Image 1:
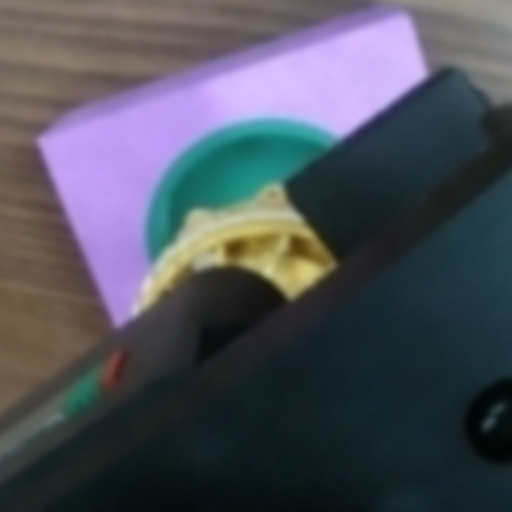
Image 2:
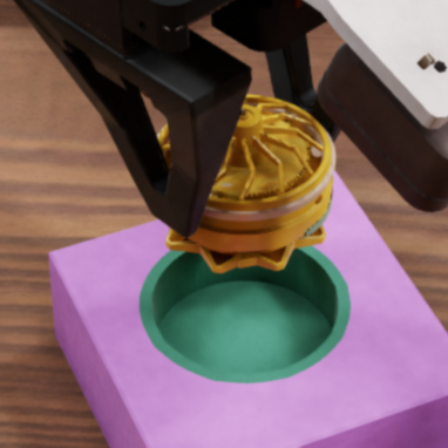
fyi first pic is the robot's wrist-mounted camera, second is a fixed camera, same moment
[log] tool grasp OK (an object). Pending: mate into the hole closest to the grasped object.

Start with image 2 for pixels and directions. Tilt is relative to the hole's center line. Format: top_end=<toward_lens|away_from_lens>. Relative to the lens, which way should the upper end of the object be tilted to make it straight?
top_end=toward_lens
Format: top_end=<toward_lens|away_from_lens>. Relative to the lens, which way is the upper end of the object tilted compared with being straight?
top_end=away_from_lens
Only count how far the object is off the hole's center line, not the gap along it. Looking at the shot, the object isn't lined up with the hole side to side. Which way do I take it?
Right
